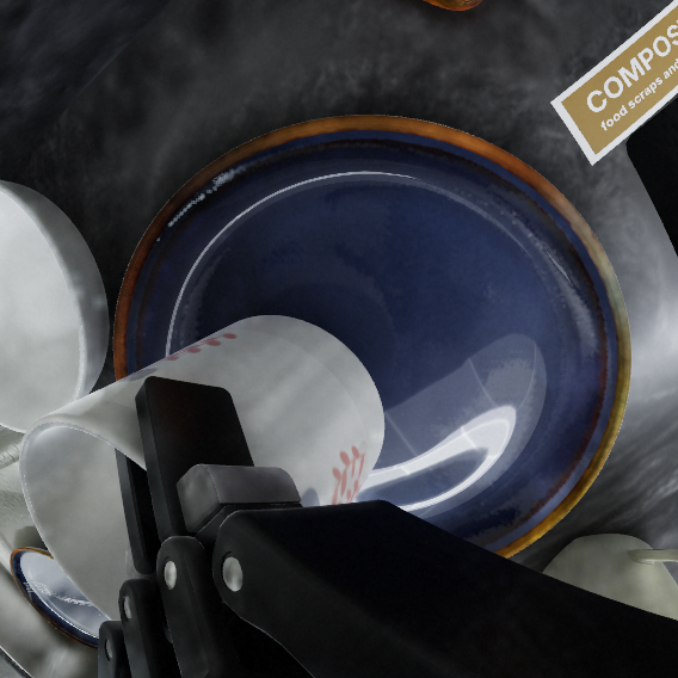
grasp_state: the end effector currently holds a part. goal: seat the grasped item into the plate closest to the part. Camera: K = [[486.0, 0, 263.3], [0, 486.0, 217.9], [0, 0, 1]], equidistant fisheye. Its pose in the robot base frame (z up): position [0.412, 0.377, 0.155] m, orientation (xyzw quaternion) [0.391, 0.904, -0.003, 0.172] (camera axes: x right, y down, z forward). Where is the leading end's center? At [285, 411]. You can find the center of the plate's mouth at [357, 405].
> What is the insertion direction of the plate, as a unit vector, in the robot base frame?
[0.00, 0.00, -1.00]
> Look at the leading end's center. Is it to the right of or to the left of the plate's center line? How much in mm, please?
25.4 mm left
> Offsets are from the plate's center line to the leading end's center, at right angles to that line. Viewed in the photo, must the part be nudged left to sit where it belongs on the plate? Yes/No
No
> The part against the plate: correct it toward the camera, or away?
toward the camera
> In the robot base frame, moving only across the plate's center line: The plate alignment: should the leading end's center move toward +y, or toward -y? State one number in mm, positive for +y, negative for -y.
19.7
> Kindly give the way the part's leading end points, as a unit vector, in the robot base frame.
[-0.10, 0.15, -0.98]
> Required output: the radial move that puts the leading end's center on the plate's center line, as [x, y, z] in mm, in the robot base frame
[-18.0, 19.7, 0.0]
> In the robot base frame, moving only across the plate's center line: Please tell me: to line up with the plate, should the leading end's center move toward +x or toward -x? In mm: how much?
18.0 mm -x
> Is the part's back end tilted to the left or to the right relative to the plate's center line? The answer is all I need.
left
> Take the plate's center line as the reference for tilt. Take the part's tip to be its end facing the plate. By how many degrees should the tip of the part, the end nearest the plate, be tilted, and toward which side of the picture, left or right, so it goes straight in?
10° to the left
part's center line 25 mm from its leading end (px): [254, 440]
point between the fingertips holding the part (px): [168, 411]
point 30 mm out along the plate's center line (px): [344, 445]
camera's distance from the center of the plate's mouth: 20.2 cm
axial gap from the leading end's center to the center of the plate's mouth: 12.2 mm
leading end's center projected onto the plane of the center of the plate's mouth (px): [293, 397]
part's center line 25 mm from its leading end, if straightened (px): [265, 445]
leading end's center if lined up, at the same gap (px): [352, 419]
